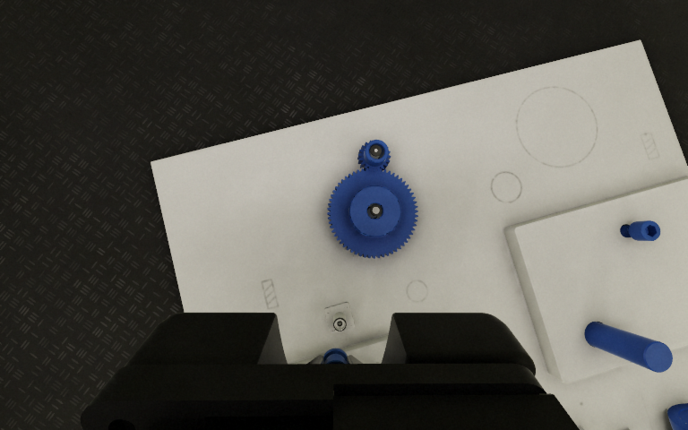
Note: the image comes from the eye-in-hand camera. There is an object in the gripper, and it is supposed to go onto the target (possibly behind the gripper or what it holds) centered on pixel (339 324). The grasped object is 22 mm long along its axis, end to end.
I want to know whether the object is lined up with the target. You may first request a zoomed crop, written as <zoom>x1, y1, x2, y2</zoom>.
<zoom>290, 300, 390, 400</zoom>
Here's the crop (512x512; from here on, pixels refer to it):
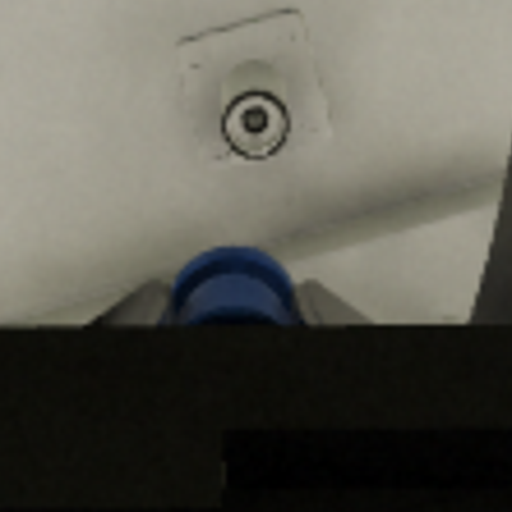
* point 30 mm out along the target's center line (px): [261, 214]
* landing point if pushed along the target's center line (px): [232, 236]
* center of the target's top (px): [255, 125]
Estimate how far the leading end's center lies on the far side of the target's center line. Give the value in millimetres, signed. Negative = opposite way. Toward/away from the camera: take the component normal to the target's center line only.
+13.1
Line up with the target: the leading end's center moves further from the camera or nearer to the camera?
nearer
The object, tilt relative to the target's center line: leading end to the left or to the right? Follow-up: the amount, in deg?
Hard to tell from this view: probably between 13 degrees left and 17 degrees right. A closer look or another angle would help.
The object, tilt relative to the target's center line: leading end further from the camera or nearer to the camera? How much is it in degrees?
Hard to tell from this view: somewhere between 7 degrees nearer and 23 degrees further. A closer look or another angle would help.
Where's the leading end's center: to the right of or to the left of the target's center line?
left
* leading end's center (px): [232, 313]
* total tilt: 1 degree
